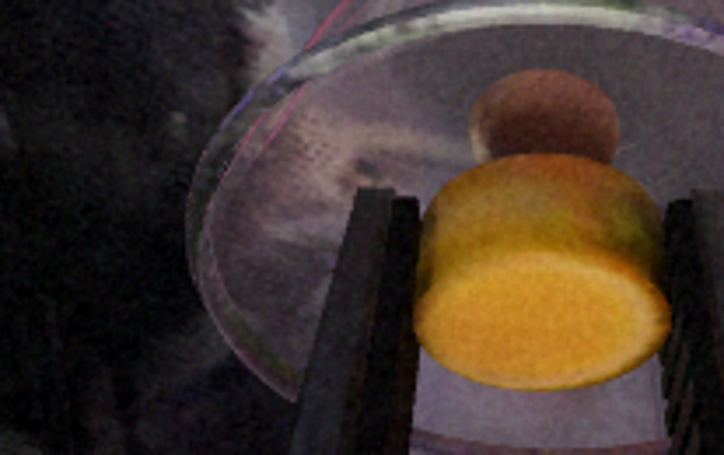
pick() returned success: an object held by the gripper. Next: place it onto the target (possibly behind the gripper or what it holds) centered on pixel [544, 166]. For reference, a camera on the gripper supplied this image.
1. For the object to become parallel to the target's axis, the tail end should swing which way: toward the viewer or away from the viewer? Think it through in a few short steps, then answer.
If it were straight, the object would be seen about 51° from end-on
It's seen about 54° from end-on
Its tail end leans 54 - 51 = 3° away from the viewer, so its leading end points toward the viewer
So: Toward
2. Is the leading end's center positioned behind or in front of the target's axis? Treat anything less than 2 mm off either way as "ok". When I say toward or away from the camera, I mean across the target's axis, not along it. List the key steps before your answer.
Leading end at (542, 227), target at (544, 166)
Gap along the axis ≈ 17.0 mm
Pushed straight on, it lands at (545, 134)
Its miss has a component of 31.8 px toward the viewer
Scale that way ≈ 4.63 px/mm
Offset = 31.8 / 4.63 = 6.9 mm
So: In front
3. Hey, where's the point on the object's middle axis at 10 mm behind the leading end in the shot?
(540, 296)
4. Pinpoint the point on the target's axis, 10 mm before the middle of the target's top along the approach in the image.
(543, 219)
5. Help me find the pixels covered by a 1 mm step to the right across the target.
6.4
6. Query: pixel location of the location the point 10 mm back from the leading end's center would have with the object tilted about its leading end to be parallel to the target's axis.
(540, 294)
